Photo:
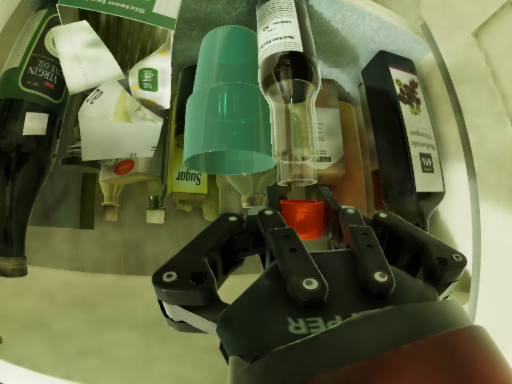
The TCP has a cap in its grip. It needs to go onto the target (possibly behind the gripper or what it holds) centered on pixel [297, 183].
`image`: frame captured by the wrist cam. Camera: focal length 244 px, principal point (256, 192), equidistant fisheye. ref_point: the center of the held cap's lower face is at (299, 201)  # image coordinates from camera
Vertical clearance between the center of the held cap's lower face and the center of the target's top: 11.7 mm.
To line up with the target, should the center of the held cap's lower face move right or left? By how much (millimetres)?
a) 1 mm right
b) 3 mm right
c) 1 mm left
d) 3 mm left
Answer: c
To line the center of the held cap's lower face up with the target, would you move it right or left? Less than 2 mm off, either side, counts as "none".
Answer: none
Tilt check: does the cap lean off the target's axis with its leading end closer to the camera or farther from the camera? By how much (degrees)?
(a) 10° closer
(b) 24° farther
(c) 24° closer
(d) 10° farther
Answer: a
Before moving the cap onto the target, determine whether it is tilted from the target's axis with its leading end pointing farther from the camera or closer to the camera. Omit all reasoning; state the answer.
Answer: Closer
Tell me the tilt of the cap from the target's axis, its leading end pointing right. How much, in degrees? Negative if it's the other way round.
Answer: 3
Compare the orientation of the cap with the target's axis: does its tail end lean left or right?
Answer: Left
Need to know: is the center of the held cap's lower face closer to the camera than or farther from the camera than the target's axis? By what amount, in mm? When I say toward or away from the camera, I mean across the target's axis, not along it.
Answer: Can't tell exactly from this view: somewhere between 3 mm closer and 13 mm farther. A closer look or another angle would help.
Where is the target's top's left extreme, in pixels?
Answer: (277, 184)
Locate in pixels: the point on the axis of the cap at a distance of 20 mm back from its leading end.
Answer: (299, 231)
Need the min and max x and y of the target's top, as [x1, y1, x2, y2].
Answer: [277, 179, 317, 186]
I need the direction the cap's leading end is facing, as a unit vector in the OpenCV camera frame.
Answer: [0.00, -1.00, -0.04]
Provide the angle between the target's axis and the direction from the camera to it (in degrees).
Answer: 80°
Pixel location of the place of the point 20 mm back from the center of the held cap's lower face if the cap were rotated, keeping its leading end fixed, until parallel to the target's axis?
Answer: (300, 232)
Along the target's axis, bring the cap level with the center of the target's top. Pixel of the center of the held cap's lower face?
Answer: (298, 183)
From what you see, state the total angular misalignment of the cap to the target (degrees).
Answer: 10°
